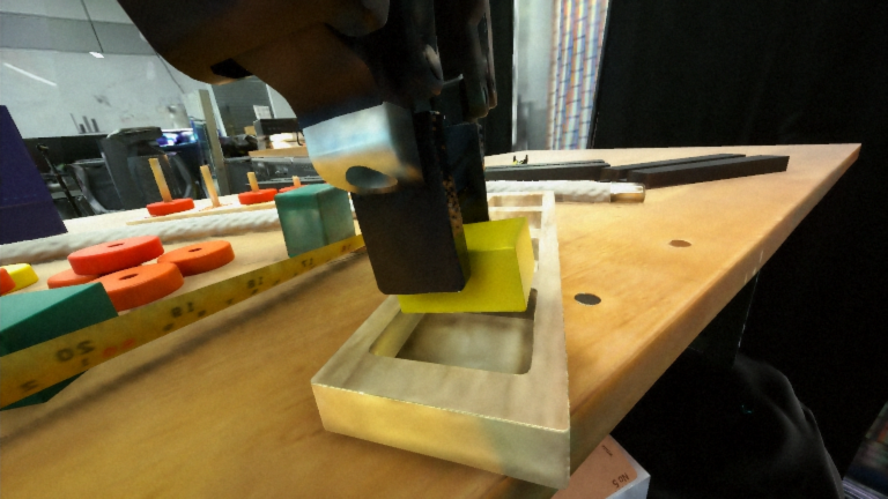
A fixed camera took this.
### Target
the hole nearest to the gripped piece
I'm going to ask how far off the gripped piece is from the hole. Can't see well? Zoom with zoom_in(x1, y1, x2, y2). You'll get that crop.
zoom_in(290, 130, 640, 480)
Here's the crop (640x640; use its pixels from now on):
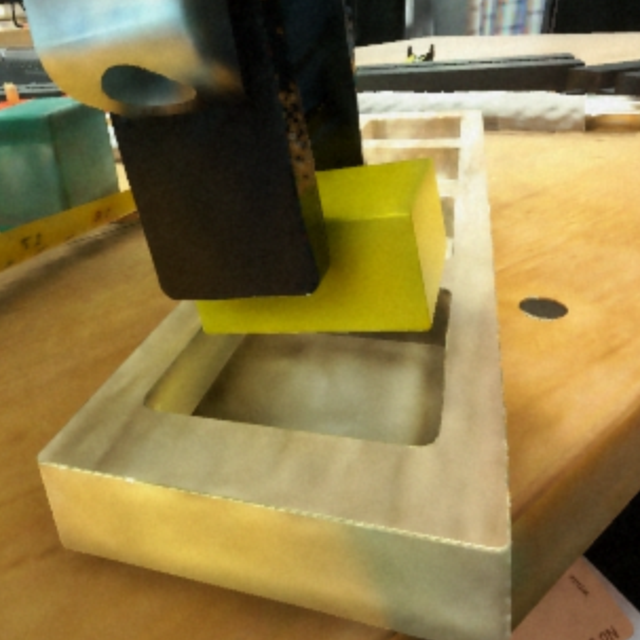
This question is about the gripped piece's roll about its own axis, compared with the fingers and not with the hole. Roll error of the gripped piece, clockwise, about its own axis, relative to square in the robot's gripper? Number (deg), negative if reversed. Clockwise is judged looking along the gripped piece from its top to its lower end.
1
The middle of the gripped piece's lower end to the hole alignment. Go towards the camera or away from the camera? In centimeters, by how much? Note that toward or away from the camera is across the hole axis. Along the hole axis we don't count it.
towards, 0.5 cm
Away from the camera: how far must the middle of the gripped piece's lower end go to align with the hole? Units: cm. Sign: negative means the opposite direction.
-0.5
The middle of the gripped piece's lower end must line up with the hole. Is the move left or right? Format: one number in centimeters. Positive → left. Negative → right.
0.4
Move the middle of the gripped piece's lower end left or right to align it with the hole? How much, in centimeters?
left, 0.4 cm
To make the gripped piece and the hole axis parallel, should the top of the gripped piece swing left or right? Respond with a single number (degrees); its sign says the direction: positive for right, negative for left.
7
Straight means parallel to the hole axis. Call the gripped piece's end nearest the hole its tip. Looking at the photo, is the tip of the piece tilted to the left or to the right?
To the right.
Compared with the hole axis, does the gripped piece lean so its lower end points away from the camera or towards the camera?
towards
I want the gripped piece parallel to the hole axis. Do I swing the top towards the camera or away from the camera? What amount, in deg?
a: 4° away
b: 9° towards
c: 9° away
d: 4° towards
d
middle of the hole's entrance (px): (314, 340)
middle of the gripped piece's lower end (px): (334, 288)
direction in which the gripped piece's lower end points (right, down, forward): [0.20, 0.94, 0.27]
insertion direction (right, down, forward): [0.09, 0.94, 0.34]
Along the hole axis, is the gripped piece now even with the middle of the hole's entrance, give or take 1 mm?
no
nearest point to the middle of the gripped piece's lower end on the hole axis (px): (311, 305)
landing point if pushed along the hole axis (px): (336, 323)
